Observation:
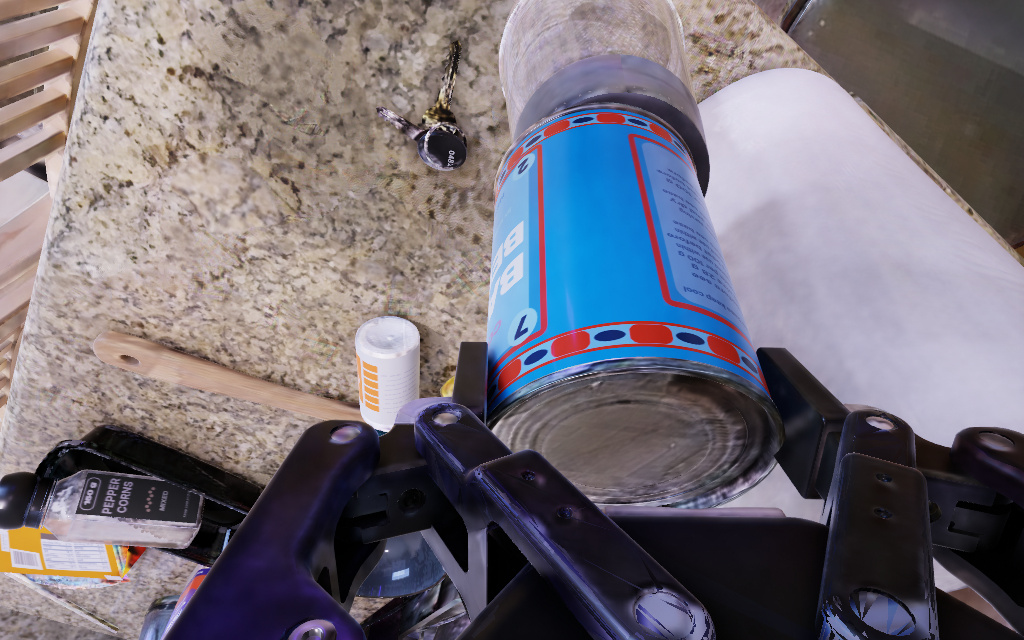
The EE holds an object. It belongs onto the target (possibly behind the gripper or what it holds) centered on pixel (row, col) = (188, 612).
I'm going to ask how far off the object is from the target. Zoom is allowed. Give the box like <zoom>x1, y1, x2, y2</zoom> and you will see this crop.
<zoom>270, 0, 870, 600</zoom>
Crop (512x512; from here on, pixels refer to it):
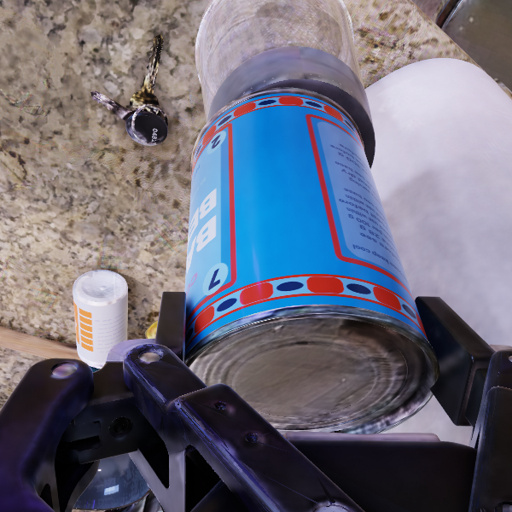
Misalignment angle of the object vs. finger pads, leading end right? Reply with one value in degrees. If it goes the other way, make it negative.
+1
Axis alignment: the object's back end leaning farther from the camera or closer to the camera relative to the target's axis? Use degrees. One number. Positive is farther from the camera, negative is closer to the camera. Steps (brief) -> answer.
Leading end at (276, 167)
50 mm back along its center line: (285, 246)
If it were straight, that would be at (284, 235)
The difference has a component of 11.5 px farther from the camera
At about 2.14 px/mm, that's 11.5 / 2.14 = 5.4 mm
Its back end leans asin(5.4 / 50) = 6° that way, so its leading end points closer to the camera
Answer: +6
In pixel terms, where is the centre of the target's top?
(292, 160)
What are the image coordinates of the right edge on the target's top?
(376, 144)
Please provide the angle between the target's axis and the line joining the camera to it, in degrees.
29
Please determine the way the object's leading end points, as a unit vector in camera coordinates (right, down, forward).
[0.02, -0.73, 0.68]
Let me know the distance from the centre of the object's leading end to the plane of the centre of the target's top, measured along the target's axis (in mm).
5.0
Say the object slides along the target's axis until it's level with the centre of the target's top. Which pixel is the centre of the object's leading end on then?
(275, 161)
